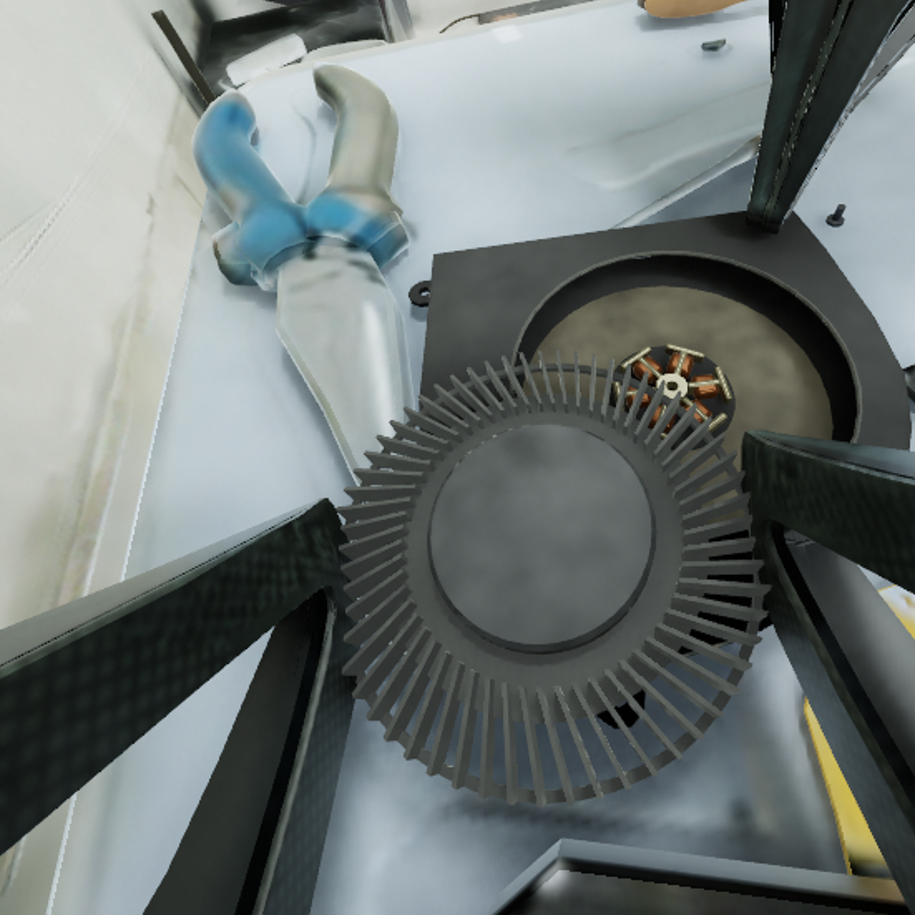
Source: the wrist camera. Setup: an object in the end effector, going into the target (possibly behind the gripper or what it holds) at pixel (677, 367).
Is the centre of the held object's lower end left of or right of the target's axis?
left

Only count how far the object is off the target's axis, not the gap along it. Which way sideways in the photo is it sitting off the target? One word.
left

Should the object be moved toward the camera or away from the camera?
away from the camera

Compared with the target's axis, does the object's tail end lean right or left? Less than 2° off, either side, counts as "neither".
neither
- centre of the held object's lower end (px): (543, 533)
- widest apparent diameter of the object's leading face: 438 px
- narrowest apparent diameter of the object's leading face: 421 px
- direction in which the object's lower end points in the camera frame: [0.10, 0.56, 0.82]
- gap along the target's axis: 5.5 mm
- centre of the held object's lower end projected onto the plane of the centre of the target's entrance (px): (546, 544)
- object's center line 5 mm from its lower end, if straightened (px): (539, 522)
